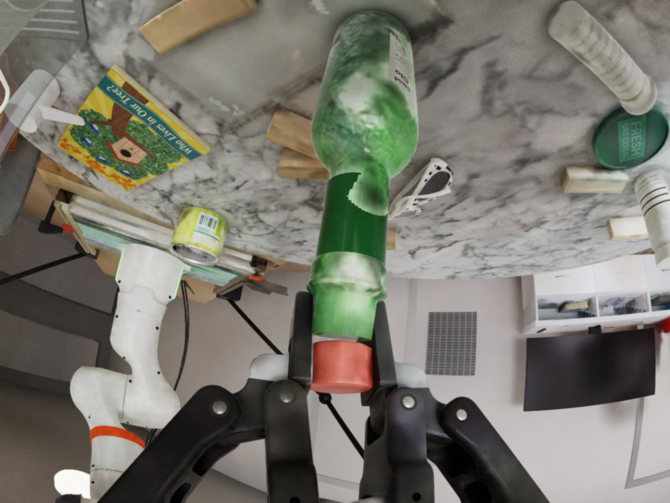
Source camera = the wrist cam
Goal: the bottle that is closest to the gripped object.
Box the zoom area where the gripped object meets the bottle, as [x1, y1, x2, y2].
[300, 290, 410, 400]
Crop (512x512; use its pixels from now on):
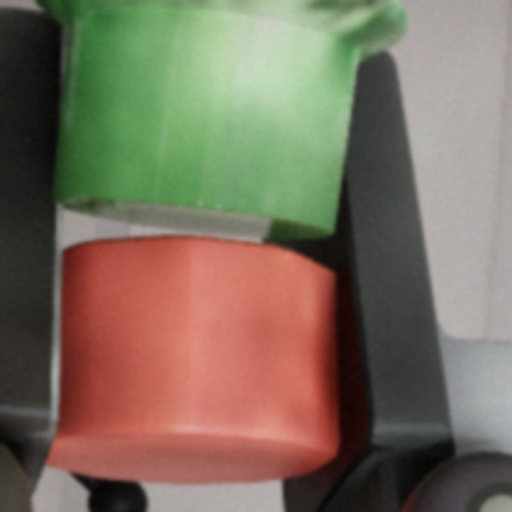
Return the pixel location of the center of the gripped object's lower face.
(182, 281)
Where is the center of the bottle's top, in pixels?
(192, 221)
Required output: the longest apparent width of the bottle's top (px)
284 px
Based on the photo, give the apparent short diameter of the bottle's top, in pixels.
26 px
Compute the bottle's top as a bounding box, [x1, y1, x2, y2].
[51, 198, 333, 239]
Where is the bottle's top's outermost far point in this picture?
(191, 233)
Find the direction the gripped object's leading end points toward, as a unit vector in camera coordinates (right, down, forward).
[0.03, -0.82, 0.58]
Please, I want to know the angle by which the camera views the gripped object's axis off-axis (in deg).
73 deg
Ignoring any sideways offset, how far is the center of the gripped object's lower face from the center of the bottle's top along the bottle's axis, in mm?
3.9 mm
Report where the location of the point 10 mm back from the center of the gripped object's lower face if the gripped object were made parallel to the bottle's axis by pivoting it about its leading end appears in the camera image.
(167, 408)
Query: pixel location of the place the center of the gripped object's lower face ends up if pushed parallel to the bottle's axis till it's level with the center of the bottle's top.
(188, 231)
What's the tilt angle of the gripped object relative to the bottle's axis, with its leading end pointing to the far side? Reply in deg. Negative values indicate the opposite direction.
14
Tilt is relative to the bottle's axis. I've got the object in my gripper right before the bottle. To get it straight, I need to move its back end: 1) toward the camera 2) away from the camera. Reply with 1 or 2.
2
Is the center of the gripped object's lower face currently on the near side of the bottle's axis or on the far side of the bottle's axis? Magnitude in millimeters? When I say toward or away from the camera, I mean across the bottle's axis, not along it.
far side, 8.8 mm
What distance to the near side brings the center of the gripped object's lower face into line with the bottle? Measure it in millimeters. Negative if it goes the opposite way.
8.8
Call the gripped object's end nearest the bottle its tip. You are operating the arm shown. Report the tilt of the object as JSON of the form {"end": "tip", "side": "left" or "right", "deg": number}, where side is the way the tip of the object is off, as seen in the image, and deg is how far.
{"end": "tip", "side": "left", "deg": 5}
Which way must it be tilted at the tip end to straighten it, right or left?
right
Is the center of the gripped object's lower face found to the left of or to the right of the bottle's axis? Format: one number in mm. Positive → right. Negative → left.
-0.2
